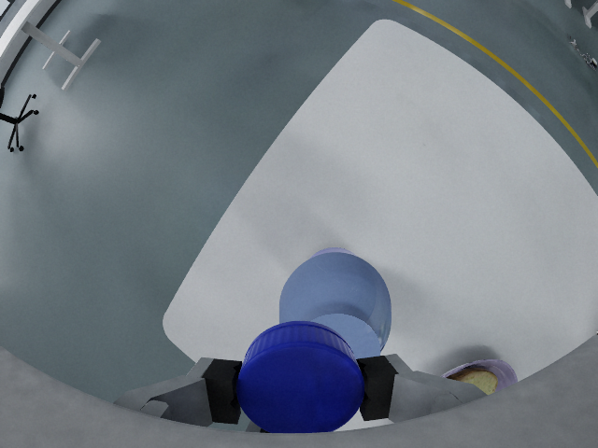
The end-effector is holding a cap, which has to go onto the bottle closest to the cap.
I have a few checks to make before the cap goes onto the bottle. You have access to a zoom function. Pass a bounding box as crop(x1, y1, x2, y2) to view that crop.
crop(220, 208, 460, 448)
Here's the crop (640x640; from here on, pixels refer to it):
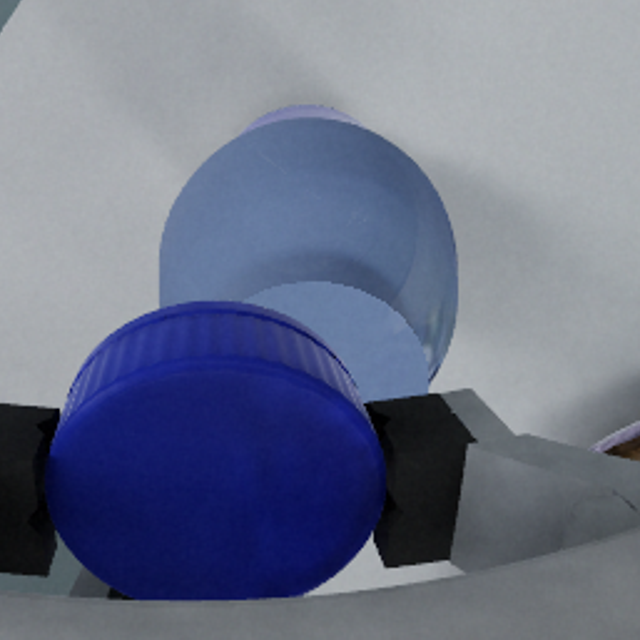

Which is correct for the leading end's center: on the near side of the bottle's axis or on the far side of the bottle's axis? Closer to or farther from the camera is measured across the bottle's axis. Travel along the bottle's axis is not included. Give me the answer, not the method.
Far side

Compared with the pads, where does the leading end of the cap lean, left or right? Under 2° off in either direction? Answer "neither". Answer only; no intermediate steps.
neither

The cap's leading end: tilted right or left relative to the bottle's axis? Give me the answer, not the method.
Left
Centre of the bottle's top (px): (313, 390)
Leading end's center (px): (213, 432)
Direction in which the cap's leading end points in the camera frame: [-0.01, 0.04, 1.00]
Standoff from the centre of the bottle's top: 8.9 mm
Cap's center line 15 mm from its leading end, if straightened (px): (198, 490)
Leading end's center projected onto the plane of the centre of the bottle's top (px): (220, 405)
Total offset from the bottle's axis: 13.9 mm
